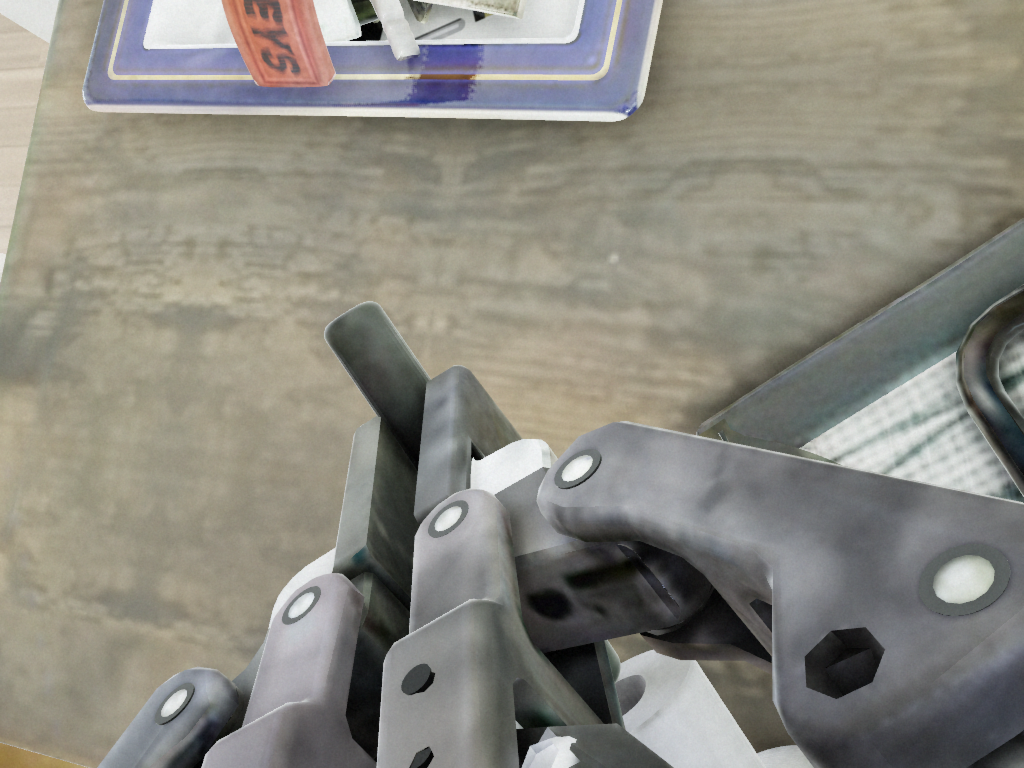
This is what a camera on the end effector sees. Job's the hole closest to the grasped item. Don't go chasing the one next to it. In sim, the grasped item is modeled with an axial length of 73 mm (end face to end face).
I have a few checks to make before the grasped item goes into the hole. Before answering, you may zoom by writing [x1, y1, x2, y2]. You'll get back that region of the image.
[550, 638, 680, 768]
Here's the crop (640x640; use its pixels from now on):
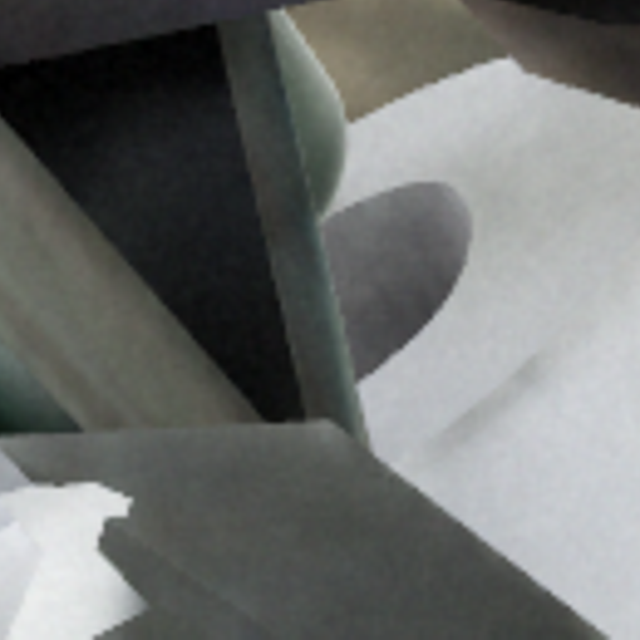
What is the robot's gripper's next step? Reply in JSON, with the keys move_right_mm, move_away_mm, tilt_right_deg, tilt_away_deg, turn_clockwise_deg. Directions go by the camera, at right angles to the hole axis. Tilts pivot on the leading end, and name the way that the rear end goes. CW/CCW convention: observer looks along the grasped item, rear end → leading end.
{"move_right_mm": 0.8, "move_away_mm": -2.4, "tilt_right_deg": 1, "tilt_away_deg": 0, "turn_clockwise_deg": 0}
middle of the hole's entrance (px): (323, 308)
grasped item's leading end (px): (244, 235)
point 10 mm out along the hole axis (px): (155, 55)
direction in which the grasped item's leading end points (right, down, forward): [0.56, 0.83, 0.05]
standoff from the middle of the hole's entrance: 2.6 mm
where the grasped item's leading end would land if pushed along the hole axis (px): (288, 301)
